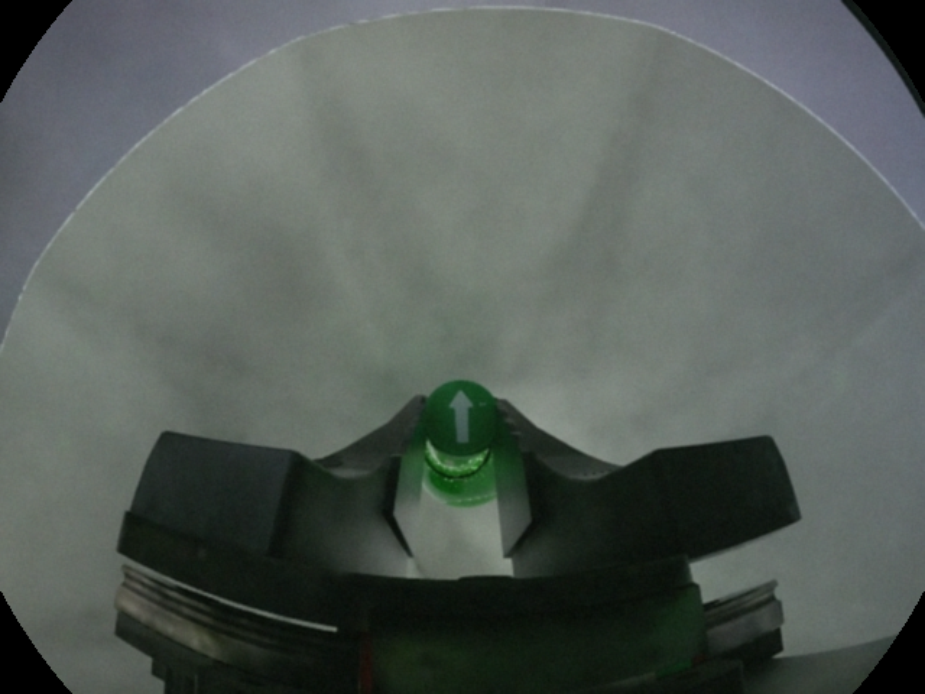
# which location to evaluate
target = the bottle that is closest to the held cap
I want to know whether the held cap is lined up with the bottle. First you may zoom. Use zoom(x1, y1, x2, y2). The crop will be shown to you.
zoom(370, 340, 550, 520)
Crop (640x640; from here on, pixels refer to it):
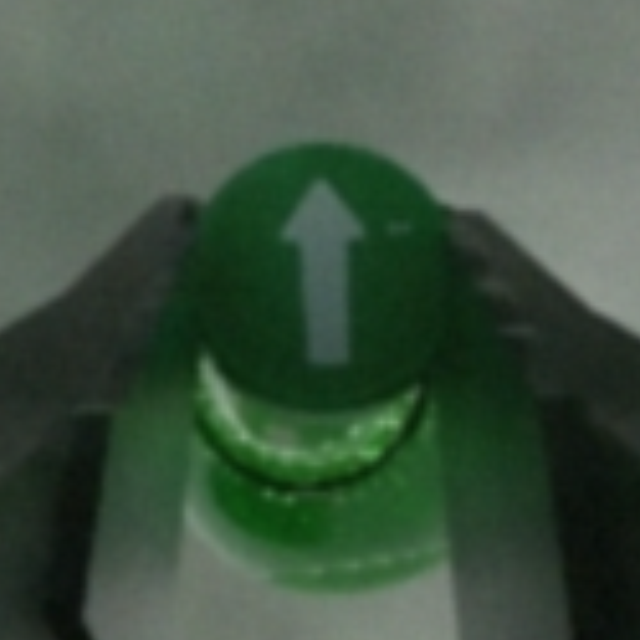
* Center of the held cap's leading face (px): (321, 294)
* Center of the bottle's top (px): (297, 357)
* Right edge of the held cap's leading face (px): (452, 294)
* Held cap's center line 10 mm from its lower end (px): (323, 277)
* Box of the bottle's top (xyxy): [191, 252, 405, 463]
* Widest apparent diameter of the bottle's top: 215 px
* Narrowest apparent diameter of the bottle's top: 208 px
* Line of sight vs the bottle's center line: 10.0 degrees
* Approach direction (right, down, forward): [0.07, 0.40, 0.92]
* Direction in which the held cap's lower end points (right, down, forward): [-0.03, 0.38, 0.92]
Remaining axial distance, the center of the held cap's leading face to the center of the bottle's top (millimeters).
Unclear when looking along the axis: probably 0 to 7 mm. A side view would settle it.
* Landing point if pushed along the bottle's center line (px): (323, 299)
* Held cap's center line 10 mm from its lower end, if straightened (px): (314, 276)
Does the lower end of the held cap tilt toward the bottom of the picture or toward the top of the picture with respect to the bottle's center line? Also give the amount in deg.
Up, 0.7 degrees
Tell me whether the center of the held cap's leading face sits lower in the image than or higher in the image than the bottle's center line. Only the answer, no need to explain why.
Higher
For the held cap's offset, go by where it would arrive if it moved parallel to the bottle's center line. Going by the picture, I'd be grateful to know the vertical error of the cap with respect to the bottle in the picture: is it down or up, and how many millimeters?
Up, 6.8 mm
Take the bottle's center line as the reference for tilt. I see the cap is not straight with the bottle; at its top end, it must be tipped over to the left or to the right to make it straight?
It must be tipped to the left.
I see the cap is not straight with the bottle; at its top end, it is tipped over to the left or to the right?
It is tipped to the right.
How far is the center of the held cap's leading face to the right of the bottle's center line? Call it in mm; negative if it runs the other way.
3.0
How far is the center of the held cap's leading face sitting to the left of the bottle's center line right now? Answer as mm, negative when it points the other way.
-3.0
